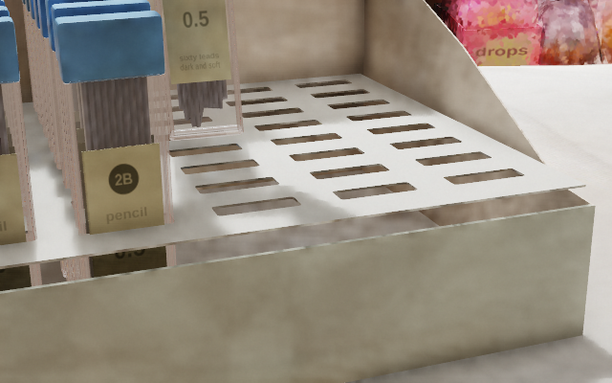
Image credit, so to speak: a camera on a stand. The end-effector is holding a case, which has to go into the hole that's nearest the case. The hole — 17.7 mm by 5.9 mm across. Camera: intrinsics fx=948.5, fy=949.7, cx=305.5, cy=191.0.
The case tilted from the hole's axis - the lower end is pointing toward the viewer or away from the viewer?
Away

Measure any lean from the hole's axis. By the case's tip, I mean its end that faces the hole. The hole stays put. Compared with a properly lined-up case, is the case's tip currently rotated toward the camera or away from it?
The tip is rotated 6° away from the camera.

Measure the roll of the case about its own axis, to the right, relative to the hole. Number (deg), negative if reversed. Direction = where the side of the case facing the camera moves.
-13

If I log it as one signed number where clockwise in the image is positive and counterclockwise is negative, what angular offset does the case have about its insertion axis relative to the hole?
13°

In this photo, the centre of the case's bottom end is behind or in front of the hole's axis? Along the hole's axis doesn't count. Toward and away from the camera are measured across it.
Behind

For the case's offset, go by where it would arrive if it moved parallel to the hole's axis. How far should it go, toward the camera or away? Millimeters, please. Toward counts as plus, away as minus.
+4.4 mm
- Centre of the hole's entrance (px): (204, 150)
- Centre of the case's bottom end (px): (206, 134)
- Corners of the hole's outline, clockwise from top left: (166, 150), (236, 143), (243, 149), (171, 157)
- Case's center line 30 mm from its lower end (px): (194, 13)
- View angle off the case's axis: 69 degrees
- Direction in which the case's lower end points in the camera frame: [0.04, 0.90, 0.42]
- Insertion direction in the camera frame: [0.01, 0.94, 0.33]
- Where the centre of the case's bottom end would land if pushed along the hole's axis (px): (206, 144)
